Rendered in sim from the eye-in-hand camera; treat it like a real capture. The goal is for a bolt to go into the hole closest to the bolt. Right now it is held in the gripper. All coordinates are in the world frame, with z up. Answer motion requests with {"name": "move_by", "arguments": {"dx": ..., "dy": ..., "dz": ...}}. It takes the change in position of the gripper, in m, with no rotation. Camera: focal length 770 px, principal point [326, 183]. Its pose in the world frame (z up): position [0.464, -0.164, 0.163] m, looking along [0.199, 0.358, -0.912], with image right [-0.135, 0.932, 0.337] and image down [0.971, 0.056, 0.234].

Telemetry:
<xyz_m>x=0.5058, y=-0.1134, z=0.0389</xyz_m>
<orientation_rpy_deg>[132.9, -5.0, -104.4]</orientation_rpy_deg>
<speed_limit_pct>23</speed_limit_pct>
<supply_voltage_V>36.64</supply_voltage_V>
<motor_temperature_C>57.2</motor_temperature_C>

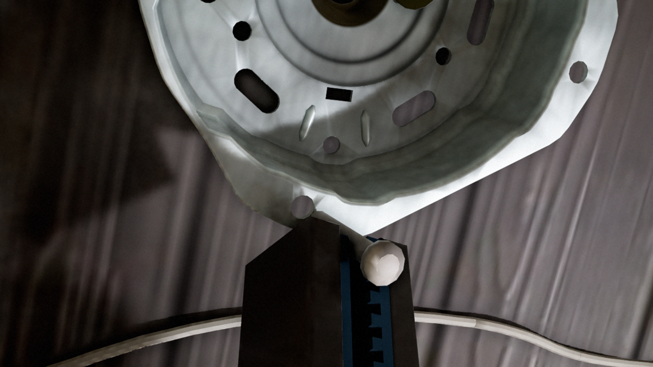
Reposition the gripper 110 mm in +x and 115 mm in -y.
{"name": "move_by", "arguments": {"dx": 0.1100, "dy": -0.1150, "dz": 0.0000}}

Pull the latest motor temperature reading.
57.2 C
